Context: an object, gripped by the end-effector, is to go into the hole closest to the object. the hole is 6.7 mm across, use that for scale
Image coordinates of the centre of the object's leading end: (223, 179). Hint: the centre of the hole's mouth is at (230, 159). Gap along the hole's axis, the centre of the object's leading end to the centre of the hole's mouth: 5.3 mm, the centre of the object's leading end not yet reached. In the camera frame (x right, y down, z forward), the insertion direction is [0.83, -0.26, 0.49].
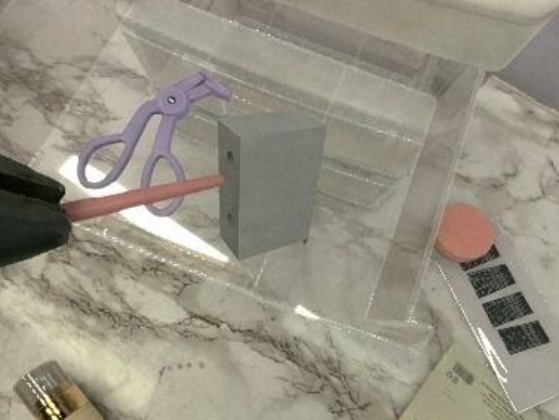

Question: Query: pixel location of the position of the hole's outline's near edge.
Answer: (234, 158)
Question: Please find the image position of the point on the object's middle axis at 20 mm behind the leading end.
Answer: (172, 190)
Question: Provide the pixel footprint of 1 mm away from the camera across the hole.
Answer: 1.0
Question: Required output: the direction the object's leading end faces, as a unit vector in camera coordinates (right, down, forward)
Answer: [0.83, -0.28, 0.49]
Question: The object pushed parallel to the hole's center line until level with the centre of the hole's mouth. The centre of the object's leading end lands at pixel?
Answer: (235, 177)
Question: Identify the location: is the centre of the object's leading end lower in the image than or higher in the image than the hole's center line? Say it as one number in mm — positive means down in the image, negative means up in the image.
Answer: 7
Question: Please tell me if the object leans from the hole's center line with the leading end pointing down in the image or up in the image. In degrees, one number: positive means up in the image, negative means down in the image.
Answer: 1
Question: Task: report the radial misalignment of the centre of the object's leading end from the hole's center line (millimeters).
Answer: 7
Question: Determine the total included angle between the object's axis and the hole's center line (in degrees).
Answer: 1
